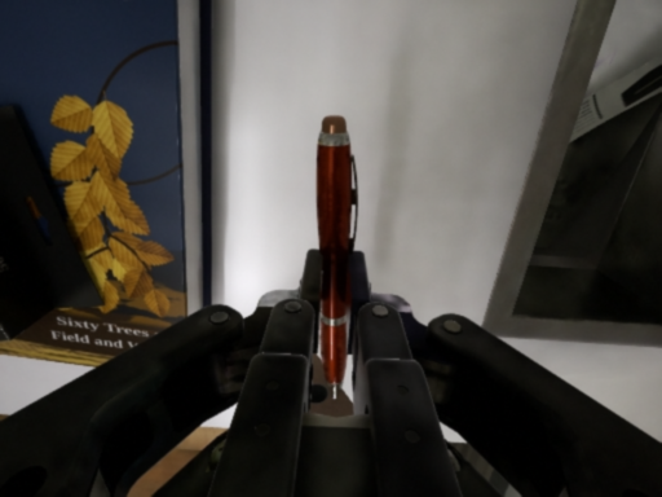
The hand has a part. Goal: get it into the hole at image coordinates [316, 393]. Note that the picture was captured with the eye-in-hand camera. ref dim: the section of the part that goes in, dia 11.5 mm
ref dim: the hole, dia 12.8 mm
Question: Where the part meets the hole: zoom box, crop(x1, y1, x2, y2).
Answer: crop(270, 310, 440, 480)
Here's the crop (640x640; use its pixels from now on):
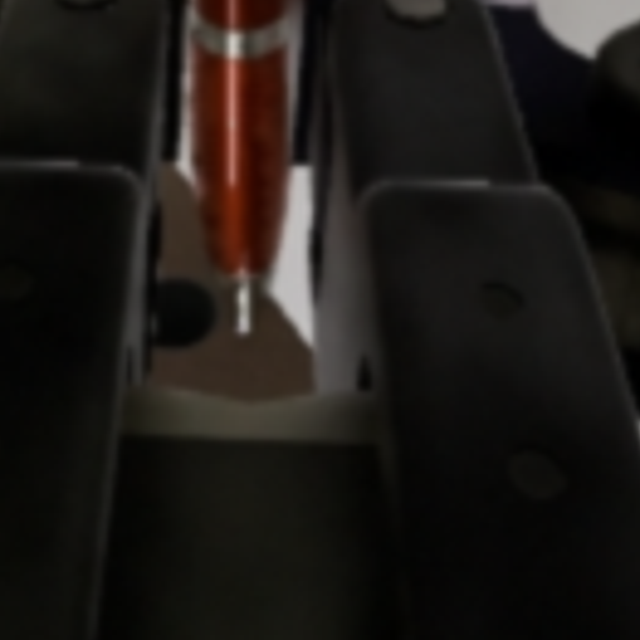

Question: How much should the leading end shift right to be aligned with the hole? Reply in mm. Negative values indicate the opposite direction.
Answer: -10

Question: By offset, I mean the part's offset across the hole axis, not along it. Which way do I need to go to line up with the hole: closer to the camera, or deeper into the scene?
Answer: Deeper into the scene.

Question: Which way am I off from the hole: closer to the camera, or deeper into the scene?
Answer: Closer to the camera.

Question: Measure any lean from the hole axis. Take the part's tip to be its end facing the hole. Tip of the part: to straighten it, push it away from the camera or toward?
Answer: Toward

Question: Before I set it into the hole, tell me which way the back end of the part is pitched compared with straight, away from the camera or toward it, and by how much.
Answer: Toward the camera by 6°

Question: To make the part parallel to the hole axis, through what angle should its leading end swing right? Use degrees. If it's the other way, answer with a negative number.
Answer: -1
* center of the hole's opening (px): (173, 312)
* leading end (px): (242, 322)
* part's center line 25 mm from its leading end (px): (240, 193)
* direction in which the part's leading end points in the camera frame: [0.01, 0.87, 0.49]
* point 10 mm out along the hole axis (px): (172, 260)
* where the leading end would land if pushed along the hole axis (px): (242, 369)
